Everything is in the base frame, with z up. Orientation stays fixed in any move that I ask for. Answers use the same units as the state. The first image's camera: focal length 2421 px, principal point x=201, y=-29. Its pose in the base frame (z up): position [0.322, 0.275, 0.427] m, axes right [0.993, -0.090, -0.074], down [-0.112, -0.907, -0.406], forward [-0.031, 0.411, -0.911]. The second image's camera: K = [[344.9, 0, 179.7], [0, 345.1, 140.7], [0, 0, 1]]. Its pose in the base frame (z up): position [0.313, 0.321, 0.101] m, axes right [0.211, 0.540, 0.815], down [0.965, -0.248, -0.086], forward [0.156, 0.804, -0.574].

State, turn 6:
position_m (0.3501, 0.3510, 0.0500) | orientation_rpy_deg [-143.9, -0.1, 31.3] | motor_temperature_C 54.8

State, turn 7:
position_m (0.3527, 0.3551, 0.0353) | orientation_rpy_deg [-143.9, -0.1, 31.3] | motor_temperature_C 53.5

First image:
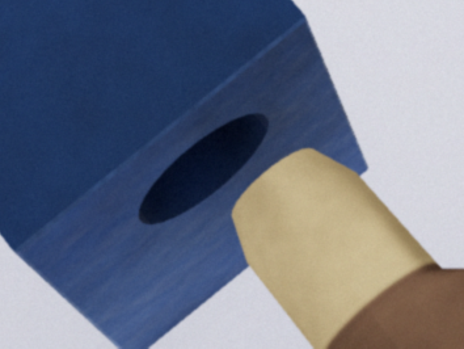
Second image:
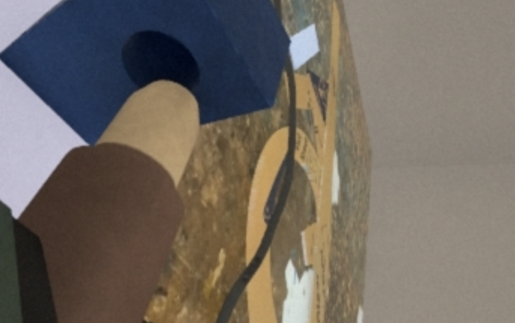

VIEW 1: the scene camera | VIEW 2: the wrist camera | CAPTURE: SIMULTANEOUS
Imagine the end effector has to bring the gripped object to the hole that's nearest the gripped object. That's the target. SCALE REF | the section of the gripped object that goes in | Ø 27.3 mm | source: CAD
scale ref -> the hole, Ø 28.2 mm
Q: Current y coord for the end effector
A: 0.3551

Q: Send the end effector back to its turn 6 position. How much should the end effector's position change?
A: (-0.0026, -0.0041, 0.0147)

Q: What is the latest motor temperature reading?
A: 53.5 C

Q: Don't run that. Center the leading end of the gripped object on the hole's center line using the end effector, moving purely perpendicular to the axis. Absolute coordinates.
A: (0.3471, 0.3516, 0.0291)

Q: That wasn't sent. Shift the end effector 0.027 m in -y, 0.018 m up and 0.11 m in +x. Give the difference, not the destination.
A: (0.1100, -0.0270, 0.0180)
